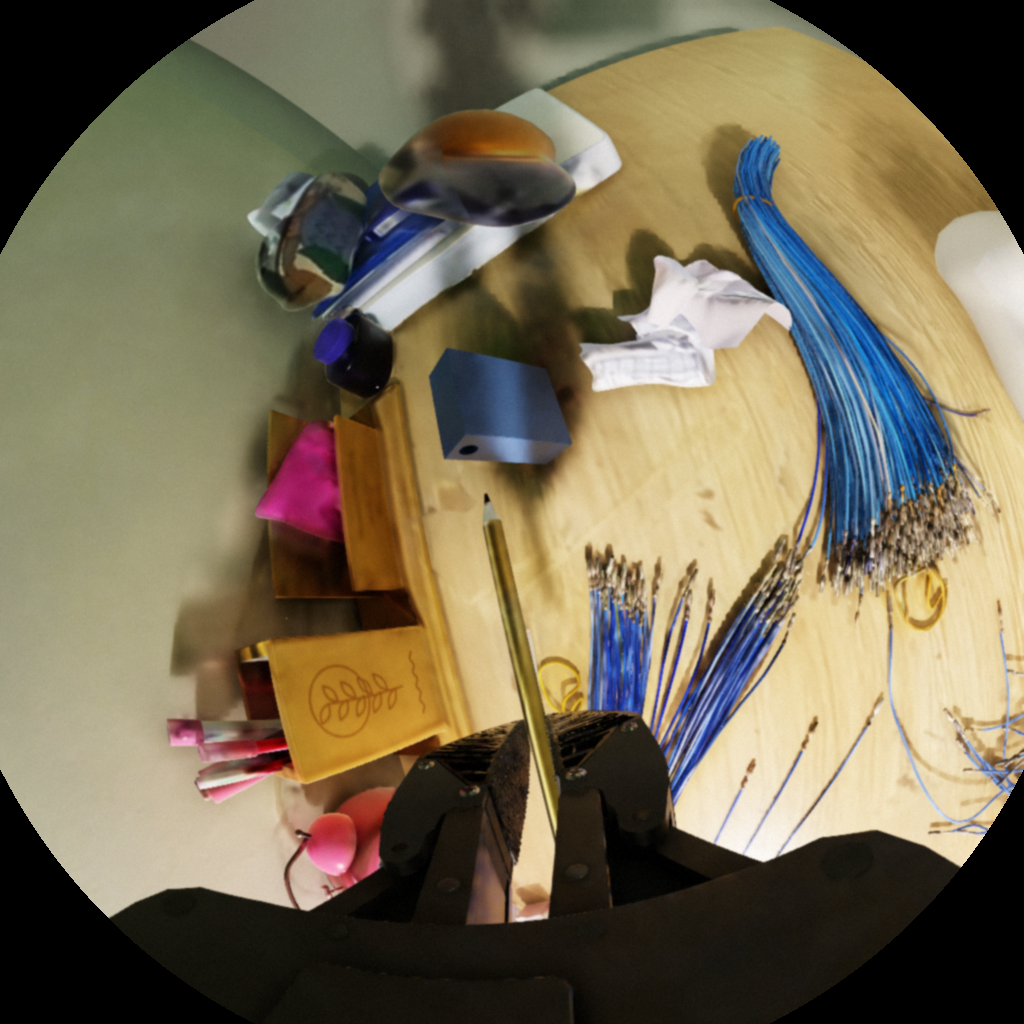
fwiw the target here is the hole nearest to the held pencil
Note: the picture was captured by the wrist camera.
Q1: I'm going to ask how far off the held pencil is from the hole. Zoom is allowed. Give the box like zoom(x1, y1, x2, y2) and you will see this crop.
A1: zoom(400, 400, 560, 560)
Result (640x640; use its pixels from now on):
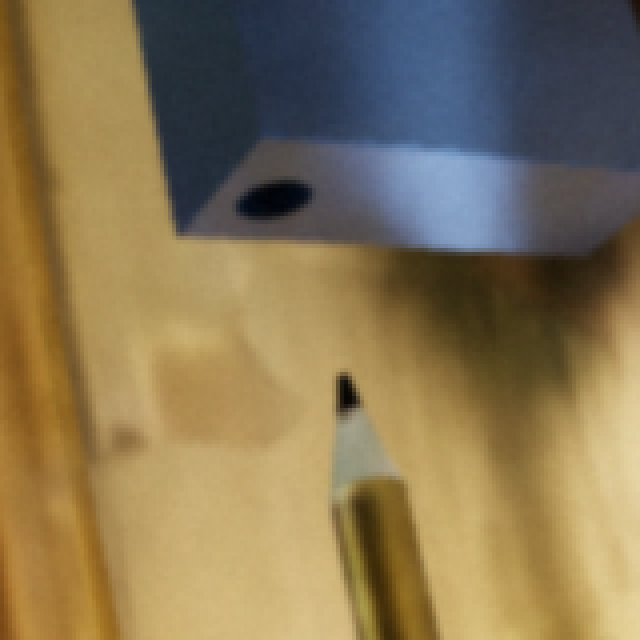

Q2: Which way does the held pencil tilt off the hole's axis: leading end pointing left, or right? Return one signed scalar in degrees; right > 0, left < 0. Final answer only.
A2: 1

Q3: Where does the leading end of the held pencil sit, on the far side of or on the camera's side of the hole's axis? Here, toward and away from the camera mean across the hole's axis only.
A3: camera's side

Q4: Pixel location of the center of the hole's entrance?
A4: (274, 200)

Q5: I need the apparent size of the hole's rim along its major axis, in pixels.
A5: 78 px

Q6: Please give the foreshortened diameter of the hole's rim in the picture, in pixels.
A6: 35 px

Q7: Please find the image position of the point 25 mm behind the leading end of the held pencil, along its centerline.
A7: (386, 584)

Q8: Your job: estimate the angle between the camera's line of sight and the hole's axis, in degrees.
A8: 63 degrees

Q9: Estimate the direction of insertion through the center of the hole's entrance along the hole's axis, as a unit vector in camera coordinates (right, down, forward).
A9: [-0.24, -0.93, 0.29]

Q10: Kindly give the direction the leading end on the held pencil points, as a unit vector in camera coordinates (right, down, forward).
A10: [-0.21, -0.91, 0.36]

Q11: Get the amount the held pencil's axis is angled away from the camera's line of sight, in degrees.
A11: 65 degrees

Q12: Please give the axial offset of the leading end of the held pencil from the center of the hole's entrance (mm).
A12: 25.7 mm

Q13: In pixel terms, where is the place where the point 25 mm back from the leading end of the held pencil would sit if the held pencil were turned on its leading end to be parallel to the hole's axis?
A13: (393, 588)

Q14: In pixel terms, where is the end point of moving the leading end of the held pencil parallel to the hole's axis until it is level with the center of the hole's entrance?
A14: (295, 171)
